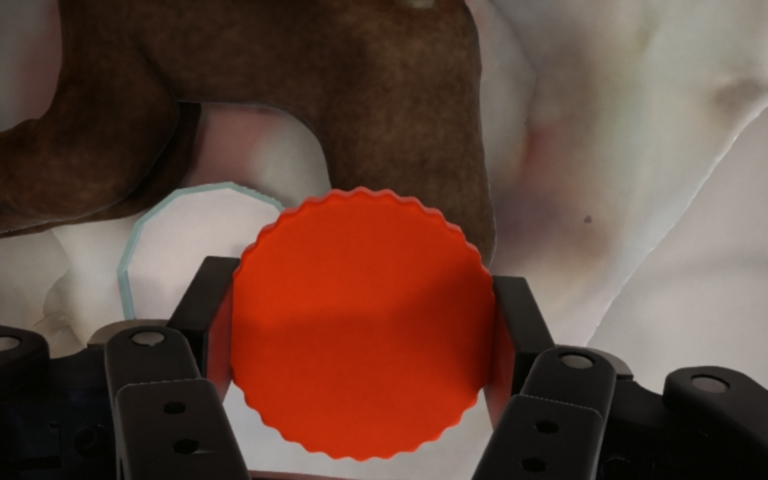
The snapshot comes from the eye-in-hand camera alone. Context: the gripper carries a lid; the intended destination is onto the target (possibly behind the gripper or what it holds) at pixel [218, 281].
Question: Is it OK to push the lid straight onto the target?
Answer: No. Tilt the lid's back end 5 degrees right and 7 degrees toward the top of the picture, pivoting on its leading end. Shift the lid 30.2 mm left and 3.7 mm toward the top of the picture. Then slide it straight on.
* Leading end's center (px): (361,320)
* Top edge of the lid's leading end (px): (361,185)
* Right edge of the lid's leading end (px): (496,321)
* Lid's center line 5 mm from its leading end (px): (361,327)
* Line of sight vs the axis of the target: 8 degrees
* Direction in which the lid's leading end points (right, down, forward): [-0.01, -0.19, 0.98]
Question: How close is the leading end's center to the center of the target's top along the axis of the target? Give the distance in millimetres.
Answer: Can't tell exactly when looking along the axis: roughly 29 to 52 mm. A side view would settle it.
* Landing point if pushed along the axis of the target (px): (349,295)
